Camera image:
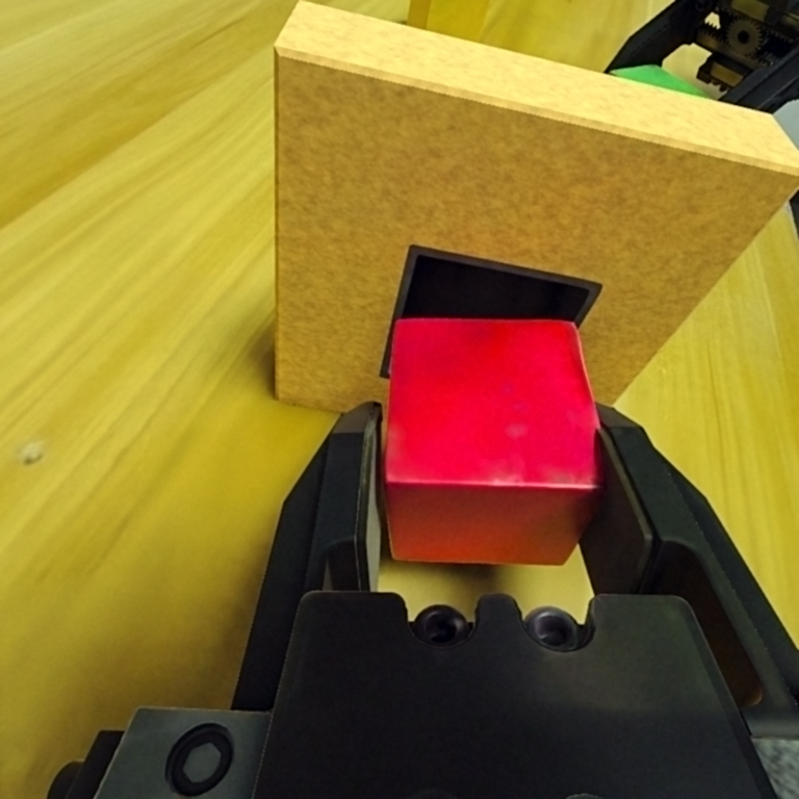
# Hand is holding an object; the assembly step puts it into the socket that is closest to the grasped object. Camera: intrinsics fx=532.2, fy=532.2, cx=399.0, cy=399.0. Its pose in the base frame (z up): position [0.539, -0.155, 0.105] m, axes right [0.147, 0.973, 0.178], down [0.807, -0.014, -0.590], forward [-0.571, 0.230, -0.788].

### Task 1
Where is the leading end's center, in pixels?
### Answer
(477, 376)

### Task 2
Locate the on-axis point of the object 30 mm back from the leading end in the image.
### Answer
(483, 488)

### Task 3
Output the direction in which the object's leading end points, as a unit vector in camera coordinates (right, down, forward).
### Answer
[0.05, -0.81, 0.58]

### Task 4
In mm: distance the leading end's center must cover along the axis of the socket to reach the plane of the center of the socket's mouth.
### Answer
9.7 mm

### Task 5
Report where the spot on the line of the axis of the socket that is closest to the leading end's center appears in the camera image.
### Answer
(480, 365)

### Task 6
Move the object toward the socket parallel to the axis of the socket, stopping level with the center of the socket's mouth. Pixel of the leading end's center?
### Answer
(477, 346)

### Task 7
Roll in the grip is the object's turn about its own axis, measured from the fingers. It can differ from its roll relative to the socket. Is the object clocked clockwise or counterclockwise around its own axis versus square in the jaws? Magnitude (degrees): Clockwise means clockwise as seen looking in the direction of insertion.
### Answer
Clockwise, 2°

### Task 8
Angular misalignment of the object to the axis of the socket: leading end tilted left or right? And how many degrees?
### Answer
Left, 1°

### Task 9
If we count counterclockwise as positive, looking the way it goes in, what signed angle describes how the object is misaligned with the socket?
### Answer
12°

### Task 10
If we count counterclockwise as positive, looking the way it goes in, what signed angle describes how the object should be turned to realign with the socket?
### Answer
-12°

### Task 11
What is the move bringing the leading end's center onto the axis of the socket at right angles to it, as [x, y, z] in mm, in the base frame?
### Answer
[-0.1, -0.5, 3.8]

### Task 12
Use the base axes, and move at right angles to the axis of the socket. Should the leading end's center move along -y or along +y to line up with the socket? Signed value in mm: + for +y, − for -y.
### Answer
-0.5

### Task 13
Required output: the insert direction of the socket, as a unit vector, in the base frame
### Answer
[-0.97, 0.23, 0.00]

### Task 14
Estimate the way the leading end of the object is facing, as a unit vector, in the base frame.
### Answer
[-0.98, 0.19, 0.03]

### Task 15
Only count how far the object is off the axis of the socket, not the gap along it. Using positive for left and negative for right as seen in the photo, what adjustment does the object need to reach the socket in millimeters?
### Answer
-0.7 mm

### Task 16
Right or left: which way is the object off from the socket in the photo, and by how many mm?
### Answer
Left, 0.7 mm

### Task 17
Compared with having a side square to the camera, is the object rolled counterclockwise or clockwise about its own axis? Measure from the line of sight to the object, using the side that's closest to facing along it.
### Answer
Clockwise

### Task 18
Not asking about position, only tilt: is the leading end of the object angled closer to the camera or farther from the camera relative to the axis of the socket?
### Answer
Closer

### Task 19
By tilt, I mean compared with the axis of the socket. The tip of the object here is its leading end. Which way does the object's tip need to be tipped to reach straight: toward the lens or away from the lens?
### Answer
Away from the lens, by 2°.

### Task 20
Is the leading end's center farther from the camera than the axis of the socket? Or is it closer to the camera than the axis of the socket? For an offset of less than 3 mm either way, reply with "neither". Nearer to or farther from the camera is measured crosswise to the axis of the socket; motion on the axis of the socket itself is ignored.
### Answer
Farther

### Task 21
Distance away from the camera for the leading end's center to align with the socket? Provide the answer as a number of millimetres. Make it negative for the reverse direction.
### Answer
-3.7

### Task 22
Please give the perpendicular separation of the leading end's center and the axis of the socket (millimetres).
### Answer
3.8 mm
